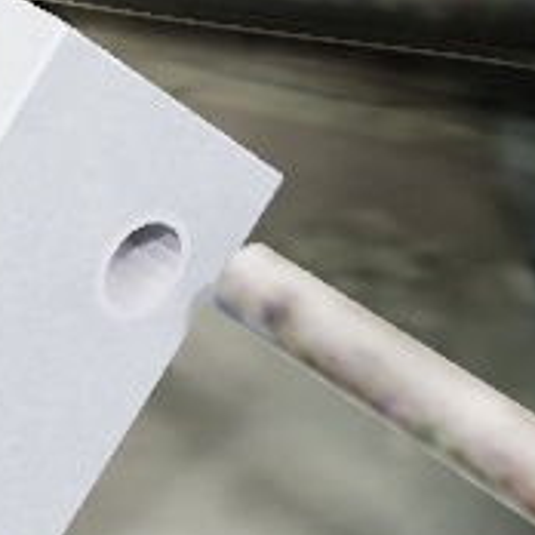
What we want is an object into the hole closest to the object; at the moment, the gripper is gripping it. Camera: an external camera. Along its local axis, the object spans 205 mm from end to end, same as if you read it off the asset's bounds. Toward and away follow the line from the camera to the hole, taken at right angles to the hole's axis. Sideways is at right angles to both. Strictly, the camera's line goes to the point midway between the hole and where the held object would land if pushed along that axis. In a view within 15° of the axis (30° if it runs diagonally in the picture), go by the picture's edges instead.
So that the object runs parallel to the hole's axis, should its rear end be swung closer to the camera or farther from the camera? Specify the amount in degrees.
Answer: closer, 1°

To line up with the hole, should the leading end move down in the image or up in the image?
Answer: down

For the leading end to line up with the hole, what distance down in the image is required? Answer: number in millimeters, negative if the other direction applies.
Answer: 4.0

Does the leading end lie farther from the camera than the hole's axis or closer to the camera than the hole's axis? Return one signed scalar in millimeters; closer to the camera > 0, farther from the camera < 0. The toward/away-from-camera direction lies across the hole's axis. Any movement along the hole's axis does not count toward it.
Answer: -1.3
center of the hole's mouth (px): (143, 266)
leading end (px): (238, 276)
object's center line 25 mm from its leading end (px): (453, 415)
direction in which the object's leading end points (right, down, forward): [-0.68, -0.44, 0.59]
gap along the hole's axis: 8.5 mm
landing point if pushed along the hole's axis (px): (174, 235)
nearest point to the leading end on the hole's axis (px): (206, 309)
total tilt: 1°
